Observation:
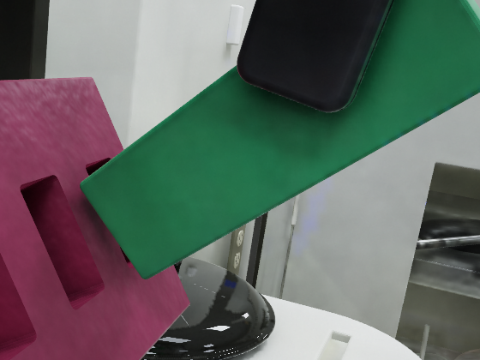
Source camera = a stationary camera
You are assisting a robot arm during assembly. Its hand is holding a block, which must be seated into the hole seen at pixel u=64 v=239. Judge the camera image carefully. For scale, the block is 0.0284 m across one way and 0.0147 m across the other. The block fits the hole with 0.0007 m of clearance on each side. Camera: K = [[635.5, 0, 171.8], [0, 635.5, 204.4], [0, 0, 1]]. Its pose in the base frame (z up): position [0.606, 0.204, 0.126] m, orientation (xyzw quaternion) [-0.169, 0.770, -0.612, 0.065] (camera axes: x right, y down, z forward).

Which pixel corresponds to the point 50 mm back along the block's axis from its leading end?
[284, 118]
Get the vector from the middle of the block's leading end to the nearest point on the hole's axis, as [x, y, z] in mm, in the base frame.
[1.3, 18.0, 2.2]
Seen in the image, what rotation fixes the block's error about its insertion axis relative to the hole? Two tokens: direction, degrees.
clockwise 5
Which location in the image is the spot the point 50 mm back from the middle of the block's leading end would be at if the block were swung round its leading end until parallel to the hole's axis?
[312, 147]
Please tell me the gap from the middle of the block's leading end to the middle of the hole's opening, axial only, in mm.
6.3 mm
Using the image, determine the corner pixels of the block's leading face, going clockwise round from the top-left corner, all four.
[75, 185], [107, 167], [169, 258], [142, 283]
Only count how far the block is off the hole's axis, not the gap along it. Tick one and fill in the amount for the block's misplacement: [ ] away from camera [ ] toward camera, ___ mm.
Away from camera, 18.1 mm
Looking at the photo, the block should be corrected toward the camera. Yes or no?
Yes
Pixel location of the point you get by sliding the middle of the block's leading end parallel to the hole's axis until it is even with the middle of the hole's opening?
[103, 231]
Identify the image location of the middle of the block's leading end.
[124, 223]
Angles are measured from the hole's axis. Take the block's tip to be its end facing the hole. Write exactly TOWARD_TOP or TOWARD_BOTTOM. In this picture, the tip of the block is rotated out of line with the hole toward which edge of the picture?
TOWARD_BOTTOM
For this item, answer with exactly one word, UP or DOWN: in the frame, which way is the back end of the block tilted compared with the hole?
UP
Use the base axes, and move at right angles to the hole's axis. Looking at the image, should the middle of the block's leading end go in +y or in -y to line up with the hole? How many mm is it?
+y, 18.0 mm
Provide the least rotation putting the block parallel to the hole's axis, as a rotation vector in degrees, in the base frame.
[6, -10, 9]
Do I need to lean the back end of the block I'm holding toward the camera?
No.
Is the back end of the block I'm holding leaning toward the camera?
Yes.
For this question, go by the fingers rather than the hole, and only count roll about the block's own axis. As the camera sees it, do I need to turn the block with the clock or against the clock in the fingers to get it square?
with
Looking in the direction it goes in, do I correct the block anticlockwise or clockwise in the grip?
clockwise
